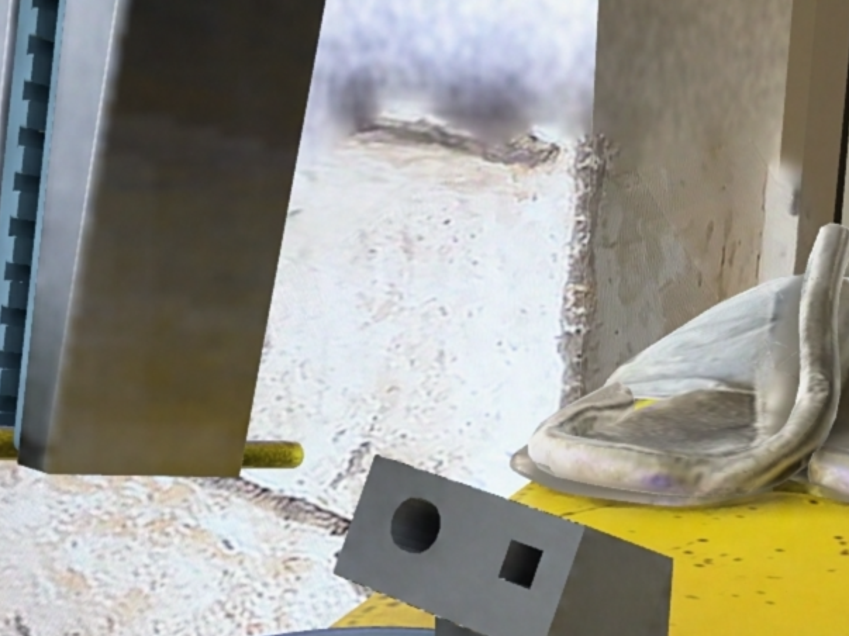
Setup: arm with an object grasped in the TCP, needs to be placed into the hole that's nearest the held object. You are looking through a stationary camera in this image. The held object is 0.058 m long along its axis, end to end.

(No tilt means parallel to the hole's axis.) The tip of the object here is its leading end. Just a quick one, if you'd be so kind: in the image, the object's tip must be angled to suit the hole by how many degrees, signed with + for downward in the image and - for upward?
+12°
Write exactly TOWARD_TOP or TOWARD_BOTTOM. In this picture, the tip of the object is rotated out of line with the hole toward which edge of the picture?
TOWARD_TOP
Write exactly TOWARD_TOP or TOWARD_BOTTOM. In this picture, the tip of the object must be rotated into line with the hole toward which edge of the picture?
TOWARD_BOTTOM
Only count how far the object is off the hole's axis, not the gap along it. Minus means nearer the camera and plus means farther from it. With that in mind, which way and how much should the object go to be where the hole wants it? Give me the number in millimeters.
-5 mm
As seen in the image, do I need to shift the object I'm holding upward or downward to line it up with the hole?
downward
